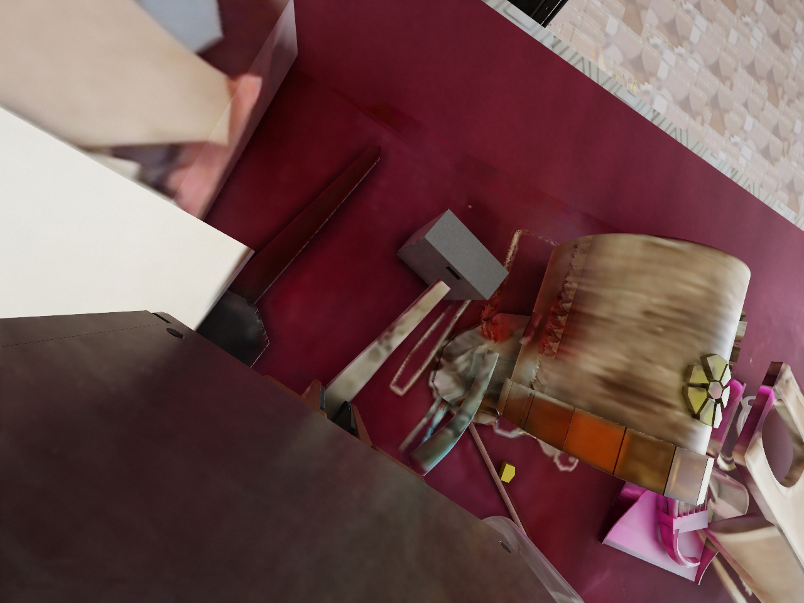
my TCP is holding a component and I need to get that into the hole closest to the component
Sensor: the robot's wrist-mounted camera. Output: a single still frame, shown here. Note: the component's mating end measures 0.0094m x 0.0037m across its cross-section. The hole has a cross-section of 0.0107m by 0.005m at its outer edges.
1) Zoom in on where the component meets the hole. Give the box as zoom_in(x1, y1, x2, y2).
zoom_in(390, 240, 490, 340)
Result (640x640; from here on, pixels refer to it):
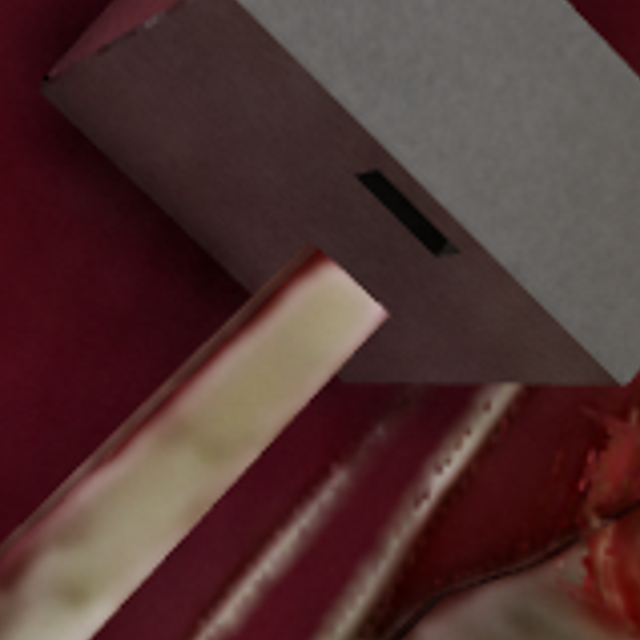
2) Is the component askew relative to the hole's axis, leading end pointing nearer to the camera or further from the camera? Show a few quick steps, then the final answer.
If it were straight, the component would be seen about 72° from end-on
It's seen about 86° from end-on
Its back end leans 86 - 72 = 14° further from the camera, so its leading end points nearer to the camera
Answer: nearer
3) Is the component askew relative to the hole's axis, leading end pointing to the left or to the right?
right
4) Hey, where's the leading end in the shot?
[348, 277]
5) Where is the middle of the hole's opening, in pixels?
[407, 214]
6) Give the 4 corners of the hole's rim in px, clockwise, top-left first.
[353, 175], [378, 169], [462, 253], [435, 256]
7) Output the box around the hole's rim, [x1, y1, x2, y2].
[353, 169, 462, 256]
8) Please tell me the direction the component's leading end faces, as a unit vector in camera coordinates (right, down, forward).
[0.68, -0.73, -0.08]
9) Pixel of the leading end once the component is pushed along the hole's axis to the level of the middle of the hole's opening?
[408, 205]
